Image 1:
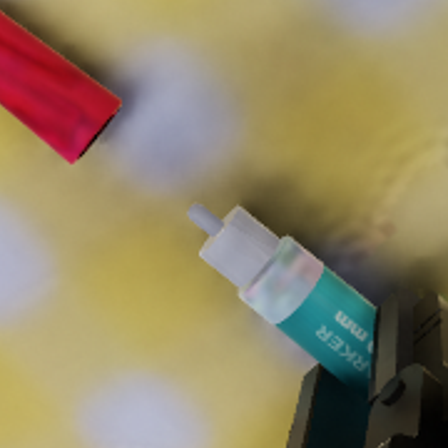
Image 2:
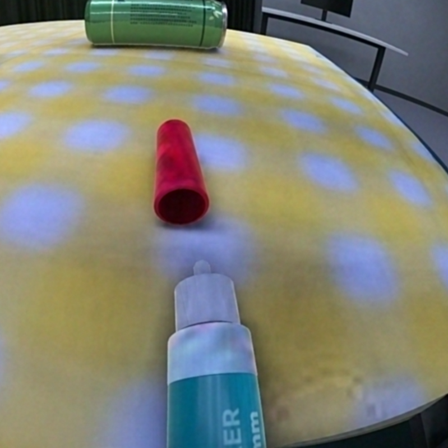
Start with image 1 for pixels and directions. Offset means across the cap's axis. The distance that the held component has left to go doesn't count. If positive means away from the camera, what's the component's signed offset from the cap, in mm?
-5.3 mm
